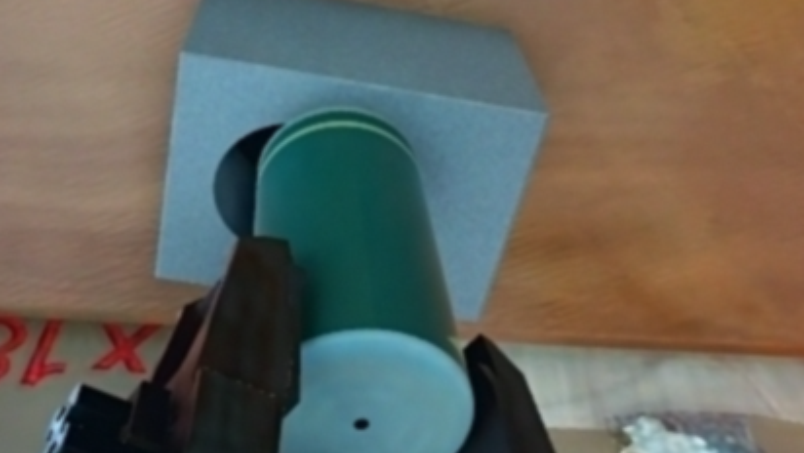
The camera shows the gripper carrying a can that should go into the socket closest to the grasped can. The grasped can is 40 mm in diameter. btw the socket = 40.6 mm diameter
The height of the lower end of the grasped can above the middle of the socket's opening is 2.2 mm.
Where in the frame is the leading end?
(338, 175)

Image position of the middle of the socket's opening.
(293, 193)

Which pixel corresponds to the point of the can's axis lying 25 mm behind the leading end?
(343, 236)

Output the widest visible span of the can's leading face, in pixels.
160

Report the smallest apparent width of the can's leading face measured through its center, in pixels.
133

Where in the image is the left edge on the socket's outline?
(213, 190)

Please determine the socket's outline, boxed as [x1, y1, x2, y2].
[213, 123, 372, 256]

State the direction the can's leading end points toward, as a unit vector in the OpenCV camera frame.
[-0.07, -0.49, 0.87]

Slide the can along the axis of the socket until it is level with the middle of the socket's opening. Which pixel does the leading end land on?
(338, 170)

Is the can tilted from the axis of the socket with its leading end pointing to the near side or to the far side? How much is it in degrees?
1° to the near side

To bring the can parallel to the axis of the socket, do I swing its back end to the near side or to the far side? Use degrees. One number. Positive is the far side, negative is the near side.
-1

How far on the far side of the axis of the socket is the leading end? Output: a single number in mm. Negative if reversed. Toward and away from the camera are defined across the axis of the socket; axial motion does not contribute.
-7

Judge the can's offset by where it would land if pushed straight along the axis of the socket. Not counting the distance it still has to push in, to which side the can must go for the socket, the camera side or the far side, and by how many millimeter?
To the far side, 7 mm.

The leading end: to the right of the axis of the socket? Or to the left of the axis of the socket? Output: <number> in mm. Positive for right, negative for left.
11

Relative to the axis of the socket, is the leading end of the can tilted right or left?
left

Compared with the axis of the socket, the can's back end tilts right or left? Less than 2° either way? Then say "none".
right
